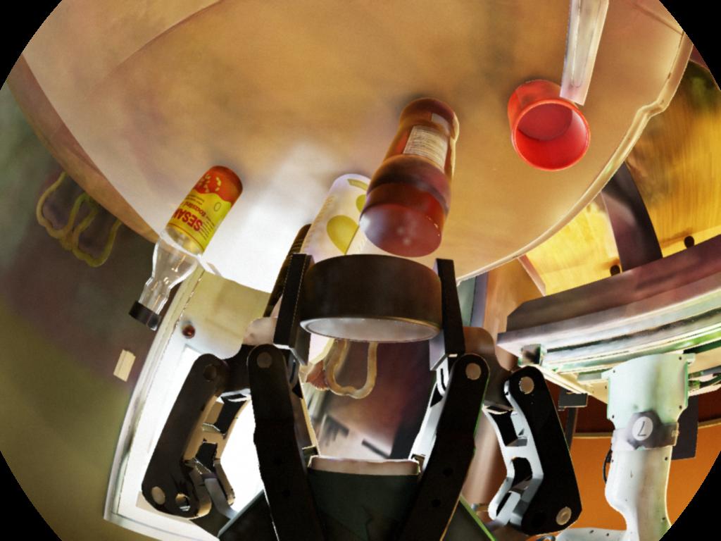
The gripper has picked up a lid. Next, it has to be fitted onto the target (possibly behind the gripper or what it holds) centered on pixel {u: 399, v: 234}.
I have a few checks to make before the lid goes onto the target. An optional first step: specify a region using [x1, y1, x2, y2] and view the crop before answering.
[240, 70, 540, 370]
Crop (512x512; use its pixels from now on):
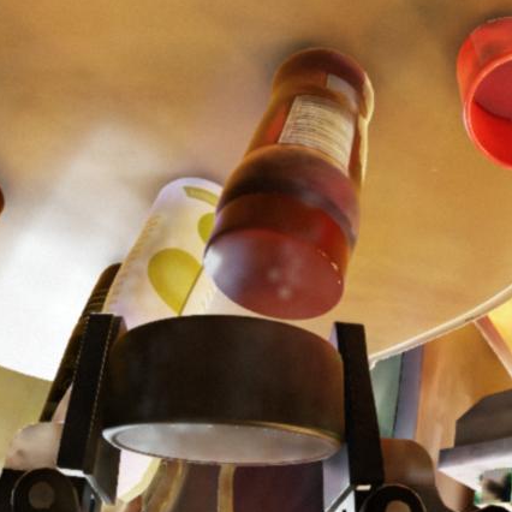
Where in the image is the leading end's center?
[226, 362]
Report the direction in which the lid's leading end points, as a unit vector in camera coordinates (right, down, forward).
[0.05, -0.93, 0.38]
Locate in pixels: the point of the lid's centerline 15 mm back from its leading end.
[223, 431]
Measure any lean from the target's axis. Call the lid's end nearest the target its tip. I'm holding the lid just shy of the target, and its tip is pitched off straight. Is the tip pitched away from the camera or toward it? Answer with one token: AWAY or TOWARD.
TOWARD
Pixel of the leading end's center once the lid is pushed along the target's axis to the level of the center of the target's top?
[264, 243]
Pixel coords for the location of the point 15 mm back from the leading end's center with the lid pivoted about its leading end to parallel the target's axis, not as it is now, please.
[206, 426]
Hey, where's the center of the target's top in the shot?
[272, 281]
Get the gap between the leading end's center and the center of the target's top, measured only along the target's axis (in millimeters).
35 mm
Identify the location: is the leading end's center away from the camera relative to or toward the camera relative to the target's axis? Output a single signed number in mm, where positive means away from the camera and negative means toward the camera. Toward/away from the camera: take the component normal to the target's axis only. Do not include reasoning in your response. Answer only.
-14
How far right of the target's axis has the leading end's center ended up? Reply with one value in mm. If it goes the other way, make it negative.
-5
